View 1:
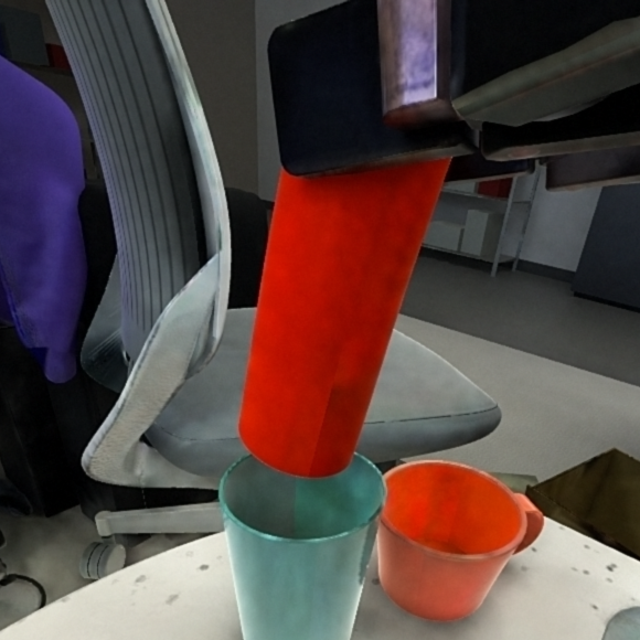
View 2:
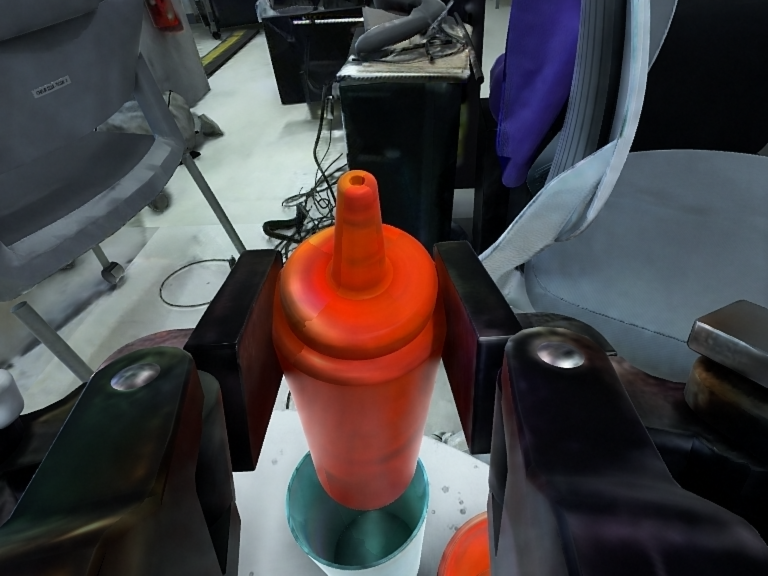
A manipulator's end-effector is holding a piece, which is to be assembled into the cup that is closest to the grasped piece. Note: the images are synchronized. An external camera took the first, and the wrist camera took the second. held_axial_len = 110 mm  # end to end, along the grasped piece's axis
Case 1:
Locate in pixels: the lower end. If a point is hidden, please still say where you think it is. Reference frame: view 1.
[296, 441]

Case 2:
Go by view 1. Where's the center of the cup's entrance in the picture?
[306, 484]

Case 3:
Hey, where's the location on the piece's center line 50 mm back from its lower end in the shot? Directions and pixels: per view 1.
[353, 277]

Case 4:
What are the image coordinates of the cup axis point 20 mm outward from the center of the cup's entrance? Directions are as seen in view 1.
[308, 424]

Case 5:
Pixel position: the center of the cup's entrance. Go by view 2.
[357, 490]

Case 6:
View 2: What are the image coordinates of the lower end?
[366, 454]

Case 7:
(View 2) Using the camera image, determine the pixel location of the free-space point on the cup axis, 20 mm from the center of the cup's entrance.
[349, 461]

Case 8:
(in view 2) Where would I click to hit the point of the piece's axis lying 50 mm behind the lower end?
[368, 398]

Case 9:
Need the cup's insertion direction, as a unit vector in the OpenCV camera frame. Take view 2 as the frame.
[0.09, 0.75, 0.66]

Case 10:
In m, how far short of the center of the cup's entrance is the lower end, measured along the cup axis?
0.010 m

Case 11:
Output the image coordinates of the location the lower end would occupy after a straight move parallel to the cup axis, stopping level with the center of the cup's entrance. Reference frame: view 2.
[369, 469]

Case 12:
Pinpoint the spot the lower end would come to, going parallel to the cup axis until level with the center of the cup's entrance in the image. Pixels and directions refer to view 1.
[296, 469]

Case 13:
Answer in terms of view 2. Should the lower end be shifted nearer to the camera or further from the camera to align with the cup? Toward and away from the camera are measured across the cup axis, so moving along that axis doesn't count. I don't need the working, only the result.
nearer

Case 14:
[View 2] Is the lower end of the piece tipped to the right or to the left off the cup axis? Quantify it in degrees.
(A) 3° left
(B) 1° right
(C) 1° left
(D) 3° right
A

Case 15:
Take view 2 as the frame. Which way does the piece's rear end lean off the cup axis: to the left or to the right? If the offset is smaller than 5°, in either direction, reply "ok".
ok

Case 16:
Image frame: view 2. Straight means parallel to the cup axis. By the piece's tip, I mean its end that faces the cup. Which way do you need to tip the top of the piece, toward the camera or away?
away

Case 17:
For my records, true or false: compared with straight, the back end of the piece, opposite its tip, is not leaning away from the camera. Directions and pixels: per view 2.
True

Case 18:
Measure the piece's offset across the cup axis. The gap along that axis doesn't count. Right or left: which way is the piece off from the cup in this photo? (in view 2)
It's off to the right.

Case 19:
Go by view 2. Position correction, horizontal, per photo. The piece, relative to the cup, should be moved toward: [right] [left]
Left

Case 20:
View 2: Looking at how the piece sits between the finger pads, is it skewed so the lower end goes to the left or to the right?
left
